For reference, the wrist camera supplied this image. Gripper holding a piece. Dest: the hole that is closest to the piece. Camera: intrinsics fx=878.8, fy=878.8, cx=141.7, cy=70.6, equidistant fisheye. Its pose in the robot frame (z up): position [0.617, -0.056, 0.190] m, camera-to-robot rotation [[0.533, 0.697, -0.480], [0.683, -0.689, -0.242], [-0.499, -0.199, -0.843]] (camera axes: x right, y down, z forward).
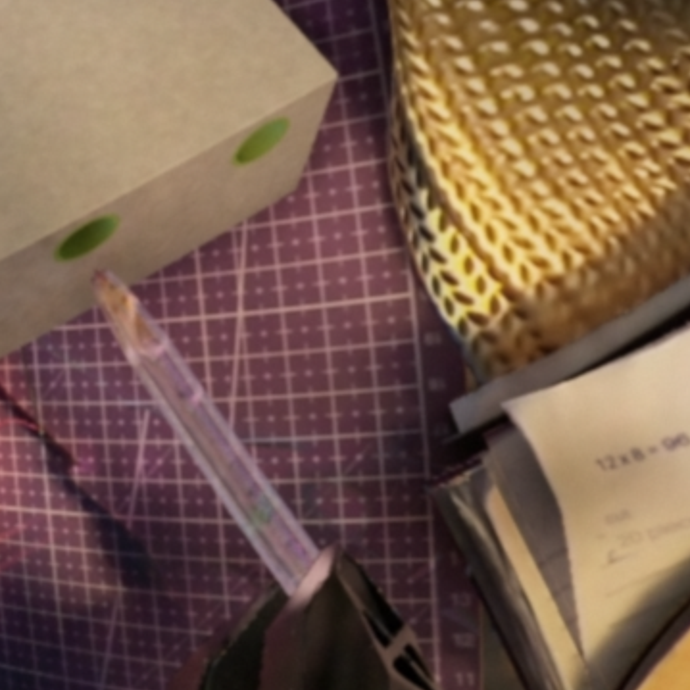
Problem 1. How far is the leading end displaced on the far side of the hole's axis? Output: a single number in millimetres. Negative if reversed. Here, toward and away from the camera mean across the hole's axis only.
10

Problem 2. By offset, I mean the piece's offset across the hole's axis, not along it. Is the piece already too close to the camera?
No

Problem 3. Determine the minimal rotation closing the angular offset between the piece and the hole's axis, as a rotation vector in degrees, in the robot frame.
[0, 0, 0]

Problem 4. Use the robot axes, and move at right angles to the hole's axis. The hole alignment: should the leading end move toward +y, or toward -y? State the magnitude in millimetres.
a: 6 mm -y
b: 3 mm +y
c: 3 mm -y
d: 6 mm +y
d

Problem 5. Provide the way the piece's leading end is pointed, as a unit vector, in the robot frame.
[-1.00, 0.00, 0.01]

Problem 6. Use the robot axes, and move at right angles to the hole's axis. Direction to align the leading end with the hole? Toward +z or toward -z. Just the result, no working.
+z

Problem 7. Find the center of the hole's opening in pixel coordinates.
(87, 238)

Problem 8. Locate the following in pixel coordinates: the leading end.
(96, 270)

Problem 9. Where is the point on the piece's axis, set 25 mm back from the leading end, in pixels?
(170, 381)

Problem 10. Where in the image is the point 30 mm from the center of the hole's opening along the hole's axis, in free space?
(181, 379)

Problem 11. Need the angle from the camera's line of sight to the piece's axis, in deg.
71

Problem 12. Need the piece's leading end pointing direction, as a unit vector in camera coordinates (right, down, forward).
[-0.53, -0.70, 0.47]

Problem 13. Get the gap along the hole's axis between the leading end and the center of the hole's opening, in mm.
2

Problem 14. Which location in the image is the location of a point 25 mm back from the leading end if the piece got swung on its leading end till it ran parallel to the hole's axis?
(170, 381)

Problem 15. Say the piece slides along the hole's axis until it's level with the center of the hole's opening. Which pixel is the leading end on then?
(89, 260)
